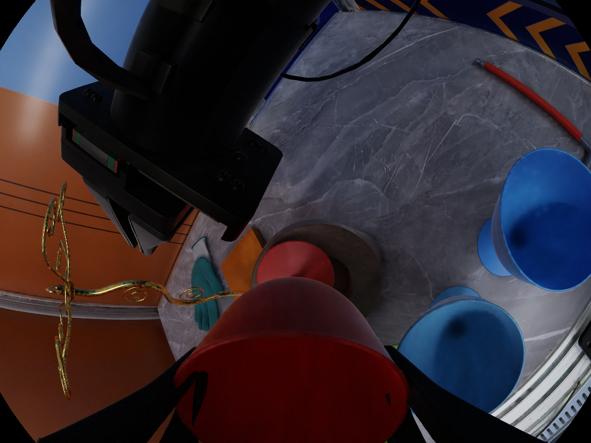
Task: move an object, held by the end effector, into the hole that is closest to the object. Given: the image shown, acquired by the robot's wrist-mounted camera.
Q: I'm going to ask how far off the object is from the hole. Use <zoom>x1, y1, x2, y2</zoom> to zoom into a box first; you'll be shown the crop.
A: <zoom>110, 123, 430, 443</zoom>
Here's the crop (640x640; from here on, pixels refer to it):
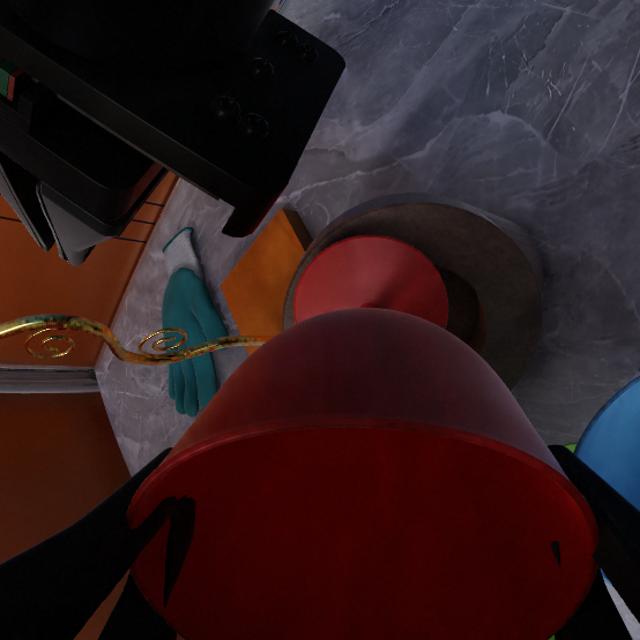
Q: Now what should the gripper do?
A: Tilt the object's tail end 5.2° away from the camera, pivoting on its leading end. Shift the object 21.0 mm right and 21.7 mm away from the camera. Then guide it straight in.
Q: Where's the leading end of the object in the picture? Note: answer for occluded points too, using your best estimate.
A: (370, 310)
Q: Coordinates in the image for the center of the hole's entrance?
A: (414, 333)
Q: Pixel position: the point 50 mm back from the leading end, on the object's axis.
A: (369, 351)
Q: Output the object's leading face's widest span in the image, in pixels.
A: 154 px
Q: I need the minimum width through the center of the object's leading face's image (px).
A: 144 px
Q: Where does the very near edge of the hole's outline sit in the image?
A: (409, 263)
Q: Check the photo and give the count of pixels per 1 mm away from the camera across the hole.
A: 1.7
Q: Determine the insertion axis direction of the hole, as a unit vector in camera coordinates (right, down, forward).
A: [0.01, -0.17, 0.99]
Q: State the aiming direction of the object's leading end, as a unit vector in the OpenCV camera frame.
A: [0.01, -0.08, 1.00]
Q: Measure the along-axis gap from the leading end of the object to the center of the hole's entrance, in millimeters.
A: 14.8 mm
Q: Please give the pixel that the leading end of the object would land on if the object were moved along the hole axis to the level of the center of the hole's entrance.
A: (371, 299)
